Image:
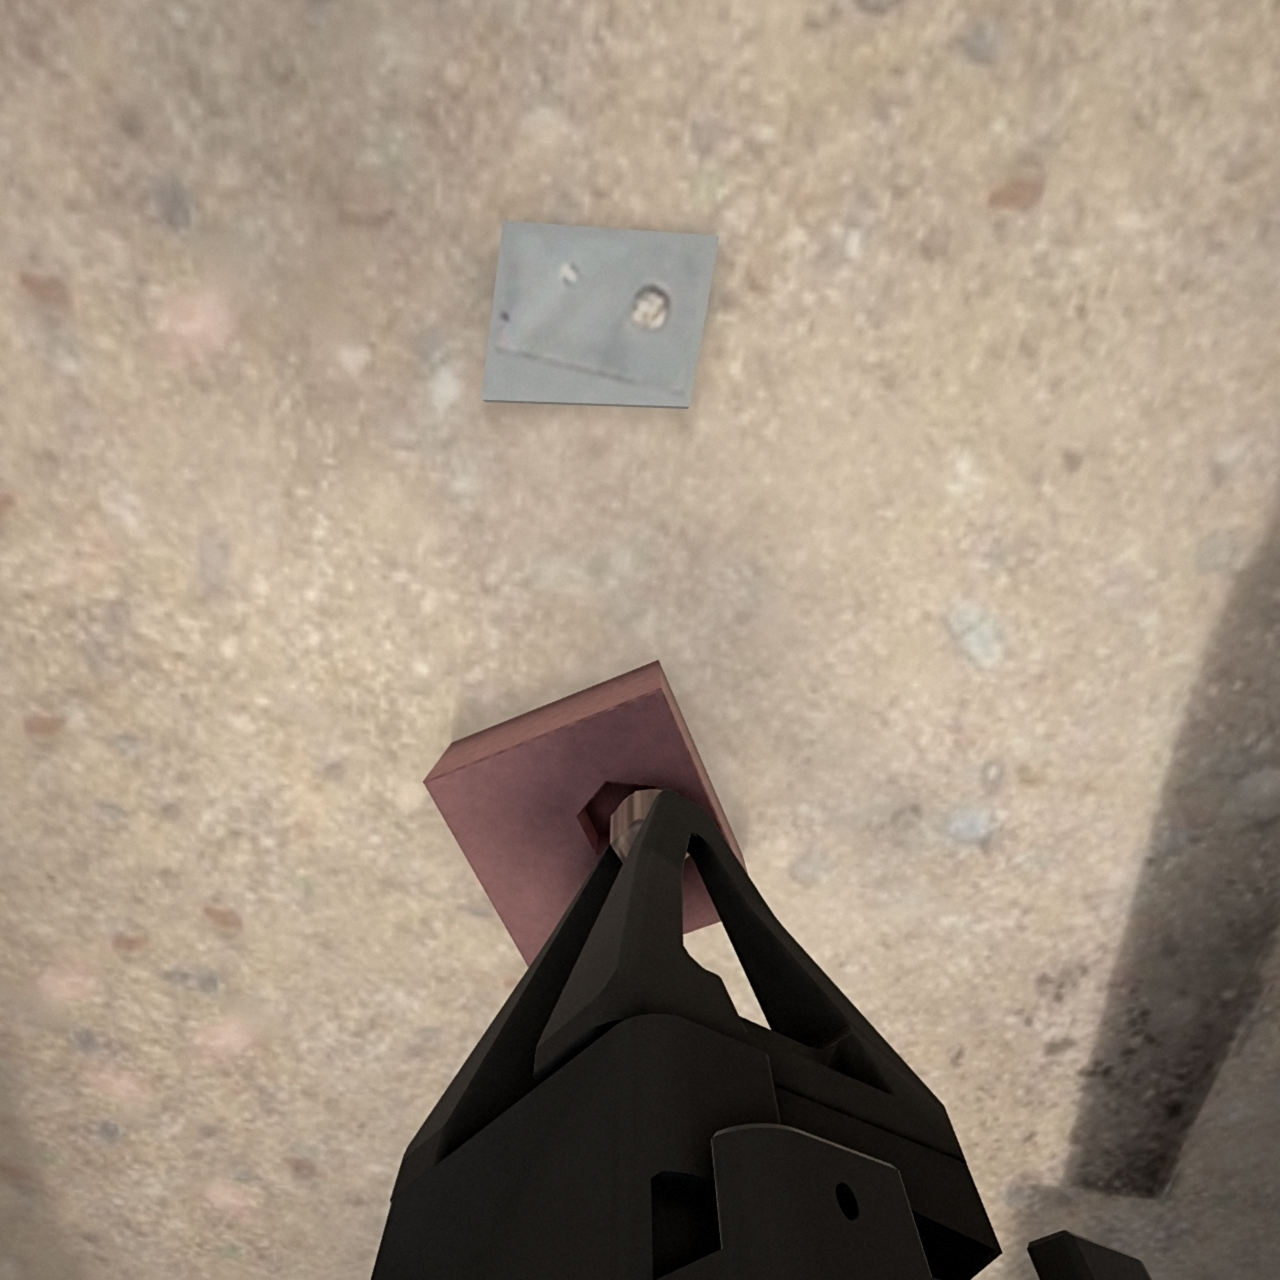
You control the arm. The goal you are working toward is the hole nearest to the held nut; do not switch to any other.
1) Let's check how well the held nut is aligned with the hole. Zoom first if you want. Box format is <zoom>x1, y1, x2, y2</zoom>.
<zoom>500, 660, 770, 930</zoom>
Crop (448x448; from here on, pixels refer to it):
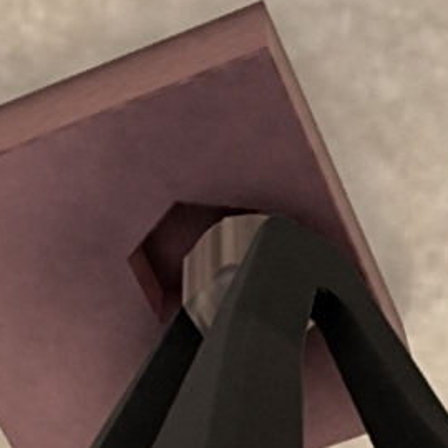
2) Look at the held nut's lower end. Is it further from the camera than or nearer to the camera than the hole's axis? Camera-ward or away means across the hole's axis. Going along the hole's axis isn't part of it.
nearer
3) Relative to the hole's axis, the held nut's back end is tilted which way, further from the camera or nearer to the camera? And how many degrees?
further, 15 degrees
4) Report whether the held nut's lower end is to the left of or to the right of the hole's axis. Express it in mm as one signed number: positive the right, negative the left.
7
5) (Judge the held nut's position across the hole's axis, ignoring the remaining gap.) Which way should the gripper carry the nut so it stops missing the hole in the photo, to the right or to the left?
It should carry it to the left.
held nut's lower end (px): [251, 255]
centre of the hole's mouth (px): [207, 267]
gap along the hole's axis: 4 mm
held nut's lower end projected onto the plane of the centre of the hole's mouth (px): [250, 243]
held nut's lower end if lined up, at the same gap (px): [206, 279]
